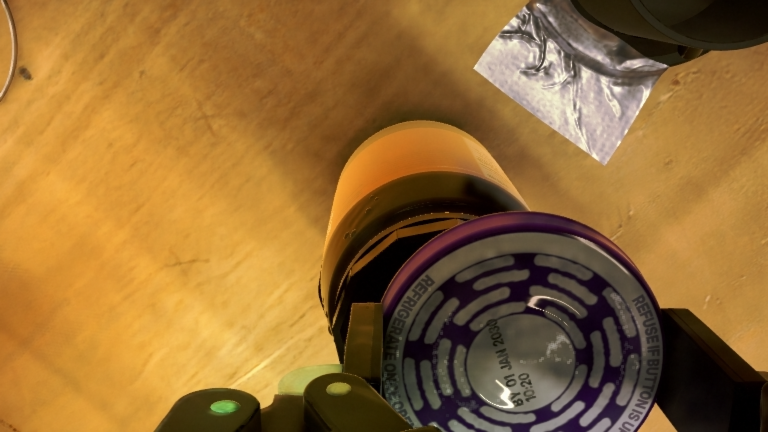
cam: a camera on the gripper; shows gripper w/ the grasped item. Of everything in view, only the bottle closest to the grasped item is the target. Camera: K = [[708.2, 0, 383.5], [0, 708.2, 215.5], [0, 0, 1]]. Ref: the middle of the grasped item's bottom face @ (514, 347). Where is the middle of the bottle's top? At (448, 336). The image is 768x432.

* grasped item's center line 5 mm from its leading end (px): (518, 357)
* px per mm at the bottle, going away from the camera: 3.5
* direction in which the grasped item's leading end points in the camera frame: [0.00, -0.28, 0.96]
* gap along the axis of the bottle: 16.1 mm
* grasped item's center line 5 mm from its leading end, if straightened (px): (518, 357)
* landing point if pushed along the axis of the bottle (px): (502, 317)

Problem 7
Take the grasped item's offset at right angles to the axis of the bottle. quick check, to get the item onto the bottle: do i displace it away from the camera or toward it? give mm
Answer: away from the camera, 1.0 mm

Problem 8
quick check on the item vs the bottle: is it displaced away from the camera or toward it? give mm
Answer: toward the camera, 1.0 mm

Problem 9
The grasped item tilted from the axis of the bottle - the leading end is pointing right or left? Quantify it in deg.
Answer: 1 deg right

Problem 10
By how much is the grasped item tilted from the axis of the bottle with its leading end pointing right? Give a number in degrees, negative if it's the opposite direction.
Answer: 1
